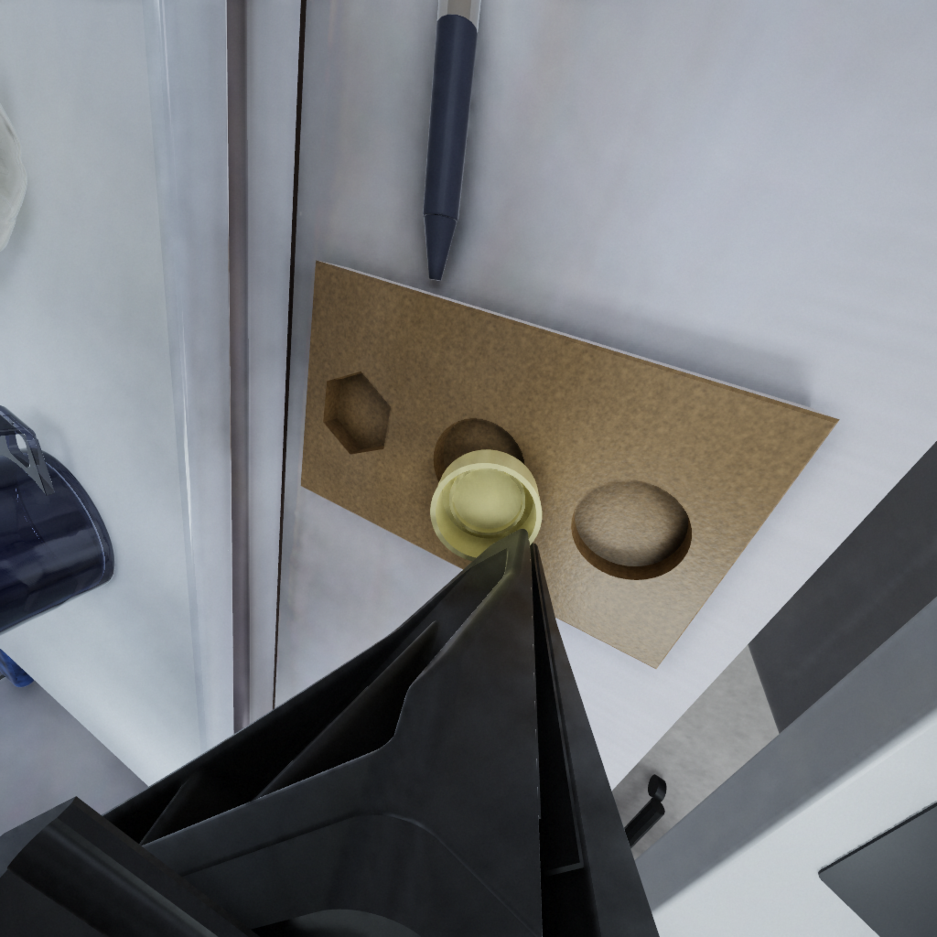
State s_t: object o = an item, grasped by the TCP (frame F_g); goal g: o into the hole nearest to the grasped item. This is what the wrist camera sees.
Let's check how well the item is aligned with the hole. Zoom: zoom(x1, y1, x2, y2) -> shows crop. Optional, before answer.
zoom(420, 370, 640, 590)
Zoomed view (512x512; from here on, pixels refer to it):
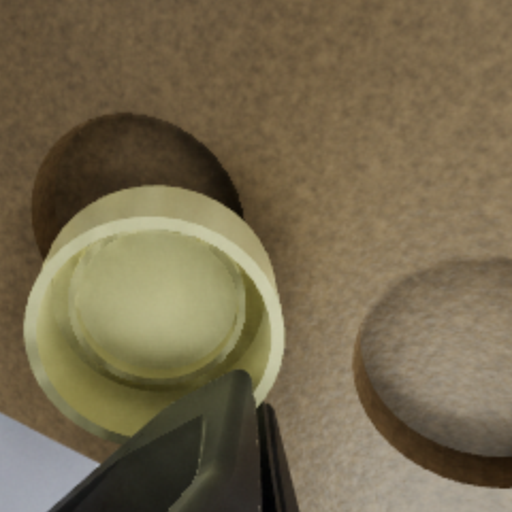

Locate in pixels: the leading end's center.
[157, 294]

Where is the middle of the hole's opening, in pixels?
[133, 226]

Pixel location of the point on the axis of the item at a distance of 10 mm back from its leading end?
[153, 327]

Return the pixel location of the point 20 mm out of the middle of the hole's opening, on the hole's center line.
[73, 277]

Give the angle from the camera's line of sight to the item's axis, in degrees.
24 degrees

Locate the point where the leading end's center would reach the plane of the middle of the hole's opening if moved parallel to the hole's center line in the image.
[179, 270]

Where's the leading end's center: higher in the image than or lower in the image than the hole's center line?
Lower
